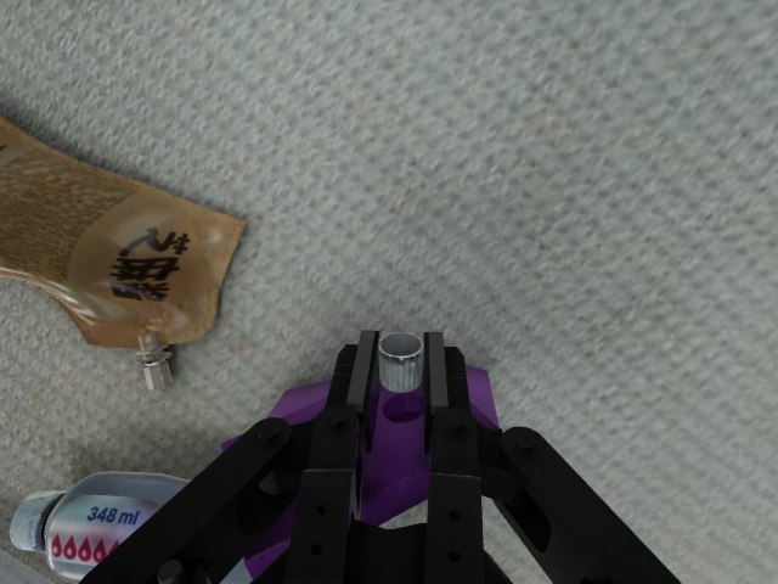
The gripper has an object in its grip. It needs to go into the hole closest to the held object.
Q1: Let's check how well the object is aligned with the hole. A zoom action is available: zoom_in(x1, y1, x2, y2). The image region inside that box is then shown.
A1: zoom_in(330, 300, 510, 480)
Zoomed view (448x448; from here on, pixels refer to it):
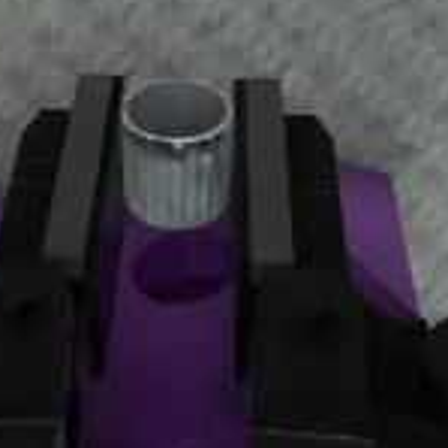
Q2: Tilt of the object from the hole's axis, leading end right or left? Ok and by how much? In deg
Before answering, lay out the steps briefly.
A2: Leading end at [177, 199]
10 mm back along its center line: [176, 142]
If it were straight, that would be at [164, 142]
The difference has a component of 11.8 px right
At about 7.07 px/mm, that's 11.8 / 7.07 = 1.7 mm
Its rear end leans asin(1.7 / 10) = 10° that way, so its leading end points left
Final answer: Left, 10°
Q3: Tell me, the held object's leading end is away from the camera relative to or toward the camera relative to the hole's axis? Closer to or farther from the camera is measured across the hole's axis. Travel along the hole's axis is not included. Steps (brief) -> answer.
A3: Leading end at [177, 199], hole at [184, 265]
Gap along the axis ≈ 16.1 mm
Pushed straight in, it lands at [195, 284]
Its miss has a component of 21.1 px toward the camera
Scale that way ≈ 4.39 px/mm
Offset = 21.1 / 4.39 = 4.8 mm
Final answer: Toward
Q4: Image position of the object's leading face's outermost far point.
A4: [170, 167]
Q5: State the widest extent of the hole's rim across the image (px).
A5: 108 px
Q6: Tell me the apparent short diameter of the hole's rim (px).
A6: 72 px
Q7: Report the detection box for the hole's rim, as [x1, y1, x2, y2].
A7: [131, 229, 238, 303]
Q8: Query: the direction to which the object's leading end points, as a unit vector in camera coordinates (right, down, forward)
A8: [0.02, 0.88, 0.47]
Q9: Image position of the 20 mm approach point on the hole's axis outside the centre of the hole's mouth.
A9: [161, 160]
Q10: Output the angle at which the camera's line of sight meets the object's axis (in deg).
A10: 52°
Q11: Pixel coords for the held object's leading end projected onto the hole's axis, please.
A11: [166, 181]
